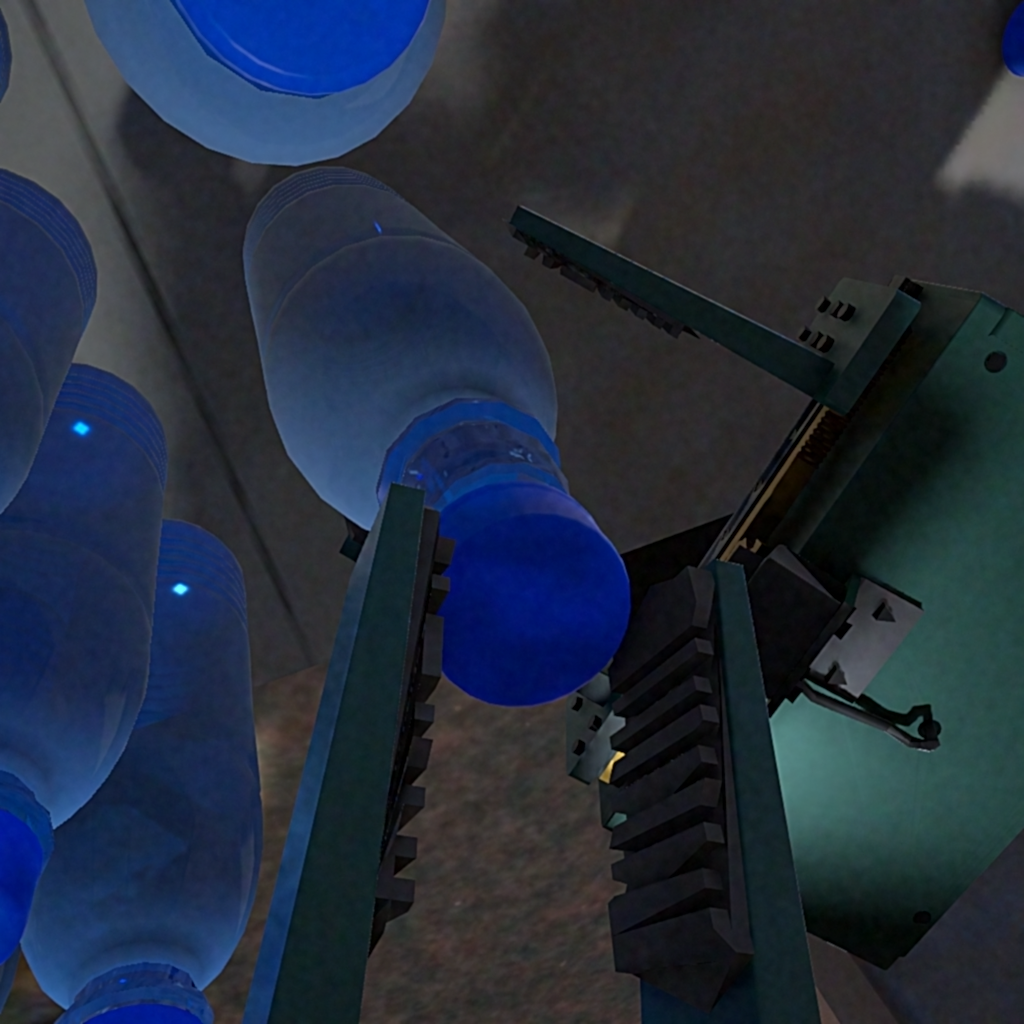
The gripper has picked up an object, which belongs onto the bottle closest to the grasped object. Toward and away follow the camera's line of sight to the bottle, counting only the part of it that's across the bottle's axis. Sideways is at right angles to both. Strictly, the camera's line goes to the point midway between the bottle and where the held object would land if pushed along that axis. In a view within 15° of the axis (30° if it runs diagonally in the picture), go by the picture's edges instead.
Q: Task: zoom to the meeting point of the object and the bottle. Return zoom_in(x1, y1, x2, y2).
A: zoom_in(350, 410, 640, 700)
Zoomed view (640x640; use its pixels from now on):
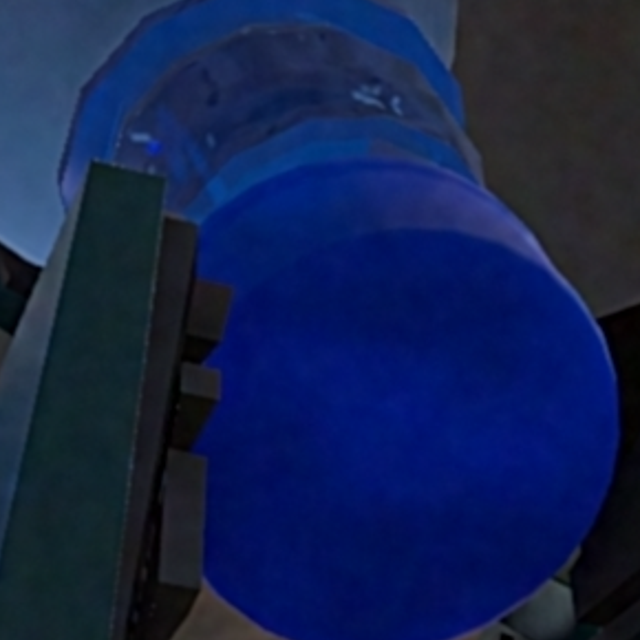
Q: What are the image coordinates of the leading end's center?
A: [350, 365]
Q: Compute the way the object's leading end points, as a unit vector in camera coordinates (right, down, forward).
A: [-0.24, -0.35, 0.91]
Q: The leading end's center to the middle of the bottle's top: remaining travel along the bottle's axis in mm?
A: 6.9 mm
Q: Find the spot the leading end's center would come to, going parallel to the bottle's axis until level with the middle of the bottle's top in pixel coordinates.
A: [321, 313]
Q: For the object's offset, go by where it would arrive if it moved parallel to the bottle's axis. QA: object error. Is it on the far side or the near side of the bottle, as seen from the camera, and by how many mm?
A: Far side, 2.1 mm
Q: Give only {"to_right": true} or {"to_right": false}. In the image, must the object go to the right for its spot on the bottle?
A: {"to_right": true}
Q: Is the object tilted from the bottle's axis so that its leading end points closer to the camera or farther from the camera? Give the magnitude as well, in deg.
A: farther, 8.0°
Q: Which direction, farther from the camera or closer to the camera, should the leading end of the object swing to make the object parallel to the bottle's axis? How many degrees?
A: closer, 8.0°
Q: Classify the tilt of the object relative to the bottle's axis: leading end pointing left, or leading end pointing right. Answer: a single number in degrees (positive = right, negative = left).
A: -0.1
